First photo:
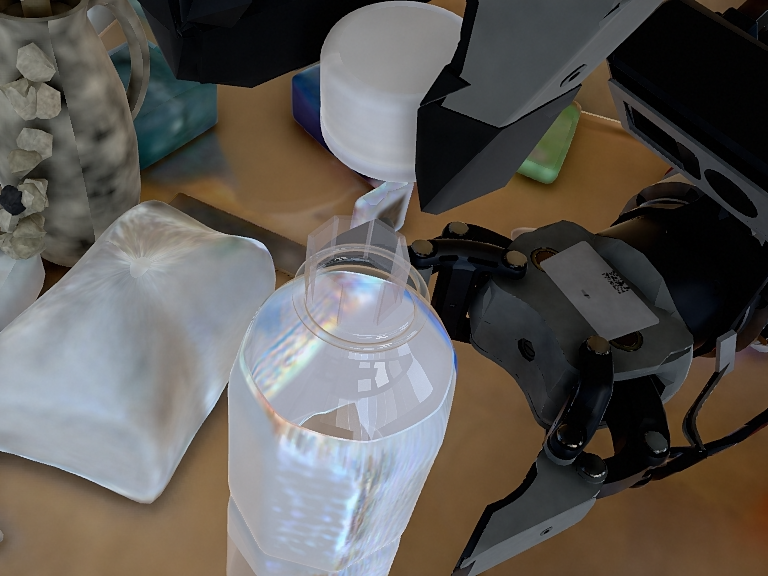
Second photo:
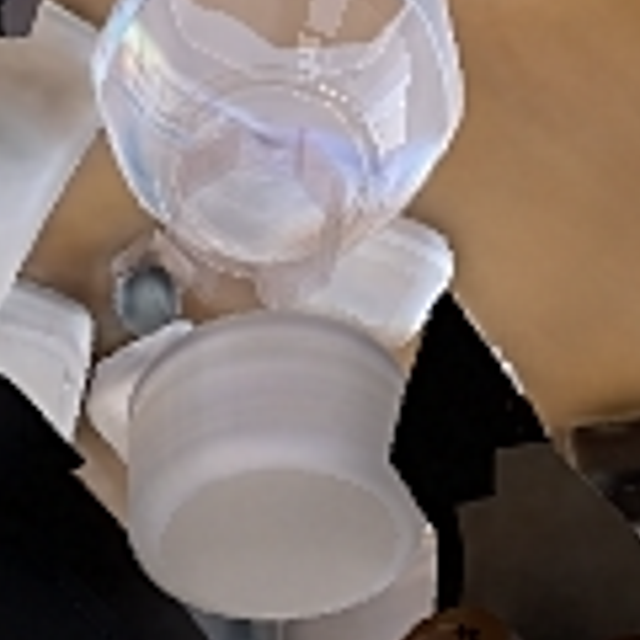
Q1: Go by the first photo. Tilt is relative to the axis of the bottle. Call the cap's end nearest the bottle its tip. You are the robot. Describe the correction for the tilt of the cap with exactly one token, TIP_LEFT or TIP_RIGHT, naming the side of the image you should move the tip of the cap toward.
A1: TIP_LEFT
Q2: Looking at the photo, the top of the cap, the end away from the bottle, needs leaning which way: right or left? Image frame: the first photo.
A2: right
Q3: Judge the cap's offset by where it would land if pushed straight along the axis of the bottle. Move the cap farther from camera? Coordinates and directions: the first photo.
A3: Yes
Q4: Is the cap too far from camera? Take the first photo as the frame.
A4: No
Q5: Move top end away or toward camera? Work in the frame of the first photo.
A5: away
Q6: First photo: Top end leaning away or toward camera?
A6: toward
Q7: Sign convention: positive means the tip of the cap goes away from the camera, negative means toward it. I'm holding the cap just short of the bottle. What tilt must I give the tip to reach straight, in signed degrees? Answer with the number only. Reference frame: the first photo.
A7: -8
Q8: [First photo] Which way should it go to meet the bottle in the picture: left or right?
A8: Left
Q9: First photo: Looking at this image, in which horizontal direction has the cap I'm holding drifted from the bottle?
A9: To the right.
